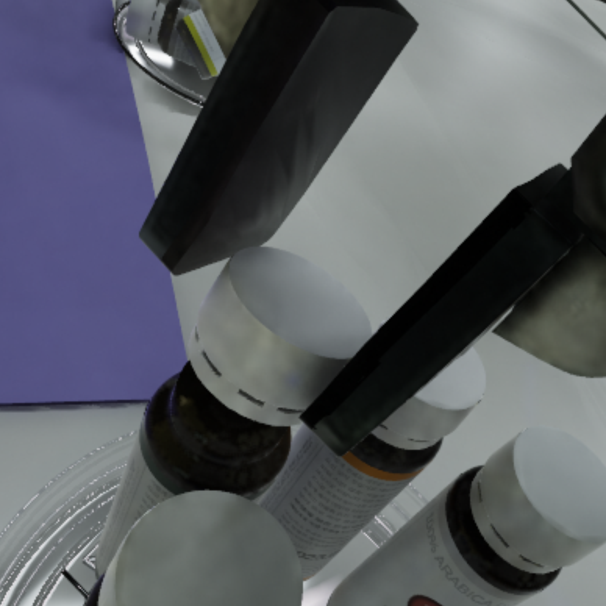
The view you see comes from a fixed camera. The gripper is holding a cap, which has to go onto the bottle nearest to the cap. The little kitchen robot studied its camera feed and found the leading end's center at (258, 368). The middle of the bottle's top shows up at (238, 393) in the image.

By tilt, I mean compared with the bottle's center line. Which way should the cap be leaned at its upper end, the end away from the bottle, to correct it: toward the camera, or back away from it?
Toward the camera

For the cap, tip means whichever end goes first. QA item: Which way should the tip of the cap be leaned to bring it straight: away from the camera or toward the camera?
The tip should be leaned 12° away from the camera.

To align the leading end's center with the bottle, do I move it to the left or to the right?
left

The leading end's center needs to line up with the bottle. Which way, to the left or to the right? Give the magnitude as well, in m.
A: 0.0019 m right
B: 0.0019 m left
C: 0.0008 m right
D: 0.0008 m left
D

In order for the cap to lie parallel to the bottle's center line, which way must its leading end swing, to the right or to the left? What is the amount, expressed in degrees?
right, 4°
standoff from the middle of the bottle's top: 0.0092 m
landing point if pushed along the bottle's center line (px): (239, 404)
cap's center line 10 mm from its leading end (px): (291, 317)
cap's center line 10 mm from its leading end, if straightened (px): (282, 323)
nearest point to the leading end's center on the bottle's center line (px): (257, 357)

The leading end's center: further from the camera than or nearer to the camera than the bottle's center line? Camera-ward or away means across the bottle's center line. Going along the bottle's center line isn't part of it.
nearer

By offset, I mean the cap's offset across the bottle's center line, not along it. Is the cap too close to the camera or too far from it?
Too close
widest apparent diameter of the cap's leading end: 149 px
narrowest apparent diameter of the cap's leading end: 90 px
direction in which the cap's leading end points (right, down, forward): [-0.51, 0.69, 0.51]
